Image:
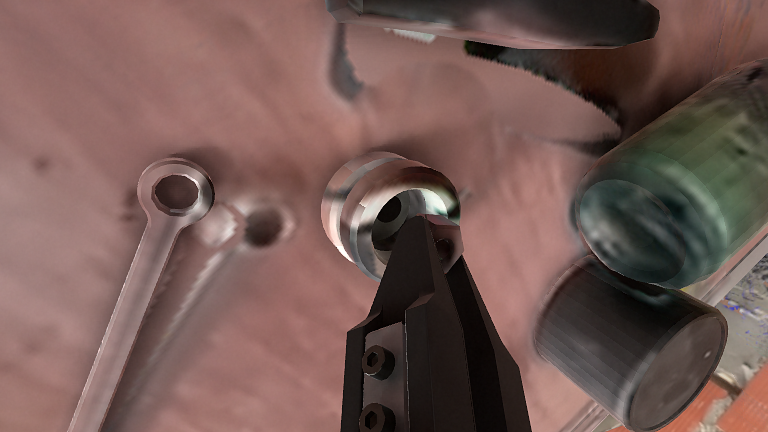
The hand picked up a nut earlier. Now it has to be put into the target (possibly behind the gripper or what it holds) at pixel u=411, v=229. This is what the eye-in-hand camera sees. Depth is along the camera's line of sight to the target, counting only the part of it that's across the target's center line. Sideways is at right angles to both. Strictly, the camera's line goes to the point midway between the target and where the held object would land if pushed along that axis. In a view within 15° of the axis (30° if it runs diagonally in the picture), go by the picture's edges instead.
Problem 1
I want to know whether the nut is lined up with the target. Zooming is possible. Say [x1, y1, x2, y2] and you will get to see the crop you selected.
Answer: [290, 110, 480, 300]
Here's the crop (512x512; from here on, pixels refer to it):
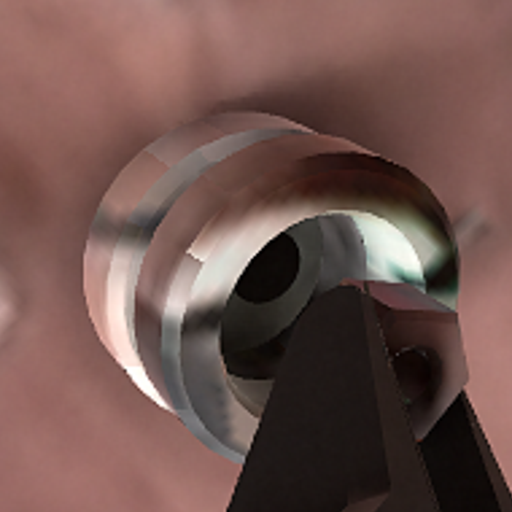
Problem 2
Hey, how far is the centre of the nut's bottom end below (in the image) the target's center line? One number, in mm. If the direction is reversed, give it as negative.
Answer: -0.4
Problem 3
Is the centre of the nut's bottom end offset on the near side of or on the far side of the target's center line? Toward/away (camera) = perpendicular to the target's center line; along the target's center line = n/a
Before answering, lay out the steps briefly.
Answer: Leading end at (355, 341), target at (326, 323)
Gap along the axis ≈ 8.3 mm
Pushed straight in, it lands at (317, 311)
Its miss has a component of 14.1 px to the near side
Scale that way ≈ 7.23 px/mm
Offset = 14.1 / 7.23 = 2.0 mm
Answer: near side
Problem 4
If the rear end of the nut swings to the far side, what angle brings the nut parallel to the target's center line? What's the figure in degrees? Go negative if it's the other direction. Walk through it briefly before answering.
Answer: If it were straight, the nut would be seen about 40° from end-on
It's seen about 40° from end-on
Its rear end leans 40 - 40 = 0°
Answer: 0
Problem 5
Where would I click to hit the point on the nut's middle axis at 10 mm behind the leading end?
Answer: (410, 380)
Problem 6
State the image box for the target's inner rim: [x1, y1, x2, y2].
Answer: [221, 213, 422, 426]
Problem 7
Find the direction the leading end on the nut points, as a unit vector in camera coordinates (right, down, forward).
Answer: [-0.45, -0.34, 0.83]
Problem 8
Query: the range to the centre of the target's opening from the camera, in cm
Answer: 12.5 cm
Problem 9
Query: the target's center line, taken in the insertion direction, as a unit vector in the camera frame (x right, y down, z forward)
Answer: [-0.44, -0.35, 0.83]
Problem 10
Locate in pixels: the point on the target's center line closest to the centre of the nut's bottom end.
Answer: (364, 353)
